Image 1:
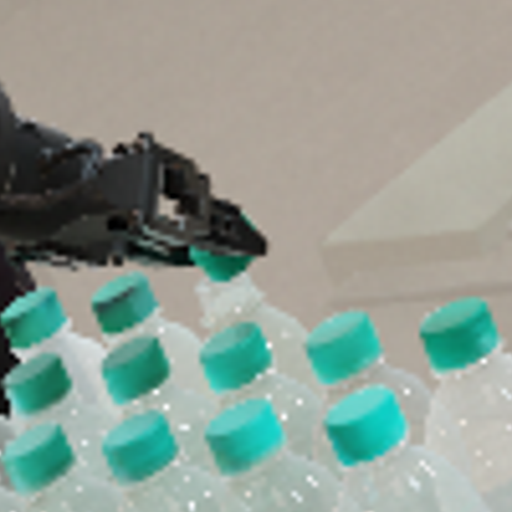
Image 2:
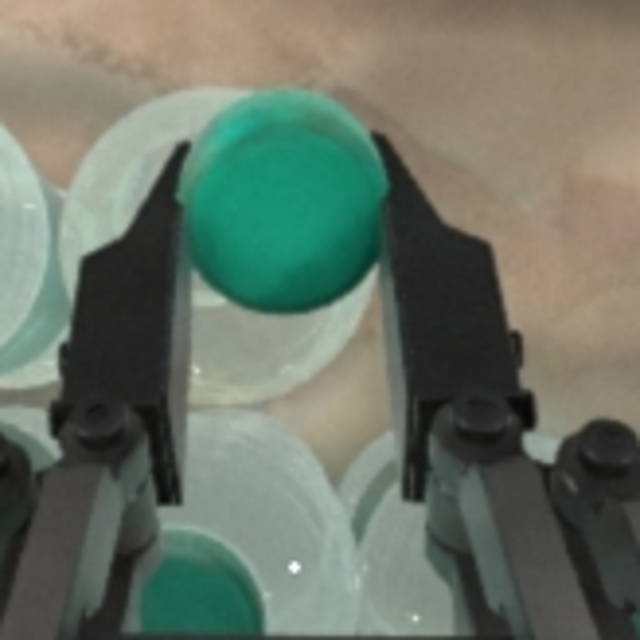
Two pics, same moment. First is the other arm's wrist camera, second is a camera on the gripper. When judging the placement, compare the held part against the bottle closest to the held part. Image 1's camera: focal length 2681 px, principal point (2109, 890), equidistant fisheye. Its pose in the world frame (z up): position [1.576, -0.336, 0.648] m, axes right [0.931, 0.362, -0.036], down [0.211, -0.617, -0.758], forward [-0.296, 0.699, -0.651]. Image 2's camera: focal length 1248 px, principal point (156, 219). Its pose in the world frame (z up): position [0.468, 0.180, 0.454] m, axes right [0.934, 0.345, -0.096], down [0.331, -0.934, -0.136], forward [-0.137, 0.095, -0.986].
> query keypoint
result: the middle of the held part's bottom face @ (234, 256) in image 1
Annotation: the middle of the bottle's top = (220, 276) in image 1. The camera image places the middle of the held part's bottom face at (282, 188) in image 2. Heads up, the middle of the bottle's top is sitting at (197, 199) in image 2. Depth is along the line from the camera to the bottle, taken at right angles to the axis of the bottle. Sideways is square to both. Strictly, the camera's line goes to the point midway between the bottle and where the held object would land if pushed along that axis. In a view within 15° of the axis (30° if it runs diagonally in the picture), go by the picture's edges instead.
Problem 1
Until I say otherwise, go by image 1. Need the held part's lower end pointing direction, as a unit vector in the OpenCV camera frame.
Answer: [0.05, 0.45, 0.89]
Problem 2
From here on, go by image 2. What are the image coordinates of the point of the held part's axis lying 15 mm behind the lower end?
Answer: (282, 213)
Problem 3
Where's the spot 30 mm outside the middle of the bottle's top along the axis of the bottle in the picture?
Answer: (184, 166)
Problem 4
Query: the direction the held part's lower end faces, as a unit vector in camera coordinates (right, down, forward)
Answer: [0.10, -0.26, 0.96]
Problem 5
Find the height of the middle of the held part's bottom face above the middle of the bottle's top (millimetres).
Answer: 8.7 mm
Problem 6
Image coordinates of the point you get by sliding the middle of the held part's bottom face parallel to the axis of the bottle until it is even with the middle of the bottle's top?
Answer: (282, 197)
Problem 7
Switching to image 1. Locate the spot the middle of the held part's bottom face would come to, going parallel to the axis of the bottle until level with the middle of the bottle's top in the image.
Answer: (241, 272)
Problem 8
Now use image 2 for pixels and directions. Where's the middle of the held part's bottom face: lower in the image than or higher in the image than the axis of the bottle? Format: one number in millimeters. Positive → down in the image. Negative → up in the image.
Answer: -0.3
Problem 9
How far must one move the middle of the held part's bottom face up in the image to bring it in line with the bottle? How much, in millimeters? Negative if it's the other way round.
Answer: -0.3
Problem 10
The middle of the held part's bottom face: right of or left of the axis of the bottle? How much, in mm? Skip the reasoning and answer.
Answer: Right, 13.6 mm
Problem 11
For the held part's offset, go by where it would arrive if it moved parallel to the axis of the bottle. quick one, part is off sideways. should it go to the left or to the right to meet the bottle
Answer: to the left
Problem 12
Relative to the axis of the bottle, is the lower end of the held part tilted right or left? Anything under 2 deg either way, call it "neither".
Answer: neither
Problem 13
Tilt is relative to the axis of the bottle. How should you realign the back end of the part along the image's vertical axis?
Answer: Tilt it up
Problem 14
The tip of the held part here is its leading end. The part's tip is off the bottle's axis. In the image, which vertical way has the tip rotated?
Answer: Up
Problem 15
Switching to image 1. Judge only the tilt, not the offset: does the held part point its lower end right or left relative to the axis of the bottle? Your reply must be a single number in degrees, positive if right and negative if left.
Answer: 16
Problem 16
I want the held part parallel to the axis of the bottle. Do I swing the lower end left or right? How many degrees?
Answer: Left, 16 deg
